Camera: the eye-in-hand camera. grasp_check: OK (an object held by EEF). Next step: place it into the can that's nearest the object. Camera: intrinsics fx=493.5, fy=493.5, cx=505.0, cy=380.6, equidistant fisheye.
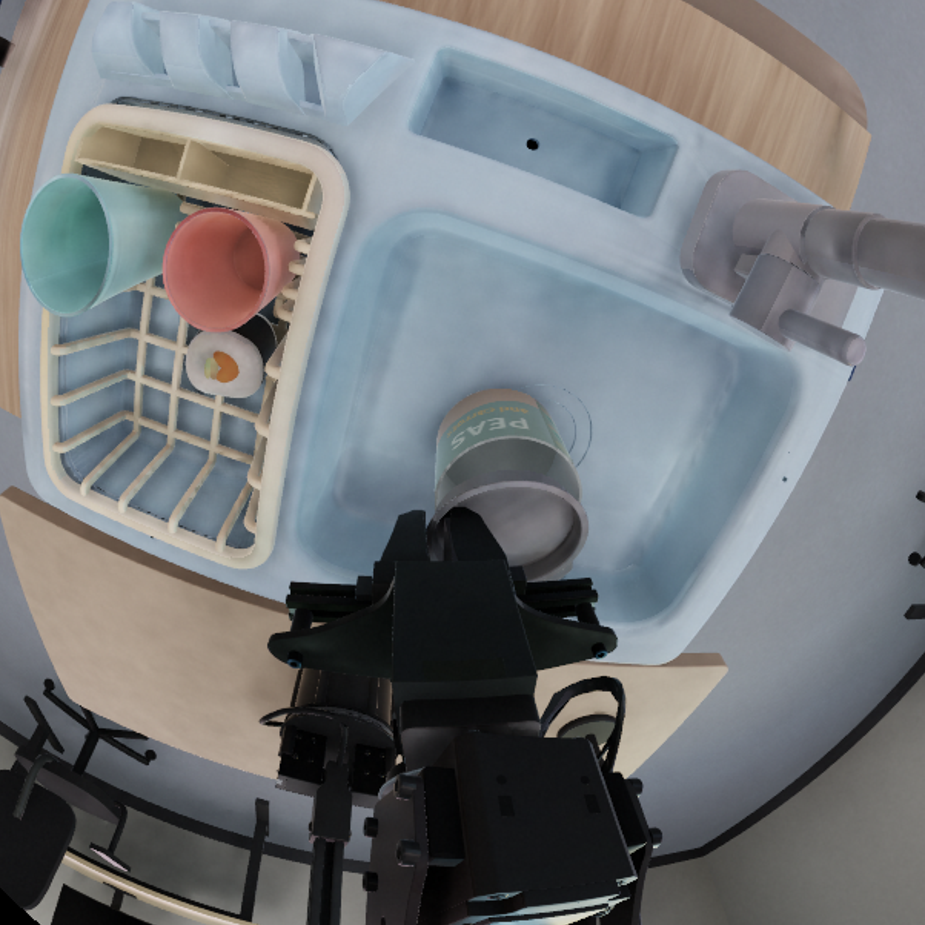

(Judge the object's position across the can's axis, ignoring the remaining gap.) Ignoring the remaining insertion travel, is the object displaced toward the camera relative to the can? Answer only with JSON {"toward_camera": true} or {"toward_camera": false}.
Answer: {"toward_camera": false}
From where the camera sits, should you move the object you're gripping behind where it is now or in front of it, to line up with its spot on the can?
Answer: In front
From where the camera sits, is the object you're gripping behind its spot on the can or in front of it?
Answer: Behind
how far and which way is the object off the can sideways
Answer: 3.4 mm left
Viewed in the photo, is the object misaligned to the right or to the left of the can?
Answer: Left
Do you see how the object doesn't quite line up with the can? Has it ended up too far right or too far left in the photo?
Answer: It's ended up too far left.
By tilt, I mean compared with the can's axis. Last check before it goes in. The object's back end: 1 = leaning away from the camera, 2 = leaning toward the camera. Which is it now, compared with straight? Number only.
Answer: 1
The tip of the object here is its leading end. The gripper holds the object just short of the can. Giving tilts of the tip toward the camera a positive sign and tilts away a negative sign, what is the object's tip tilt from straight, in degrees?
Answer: +11°
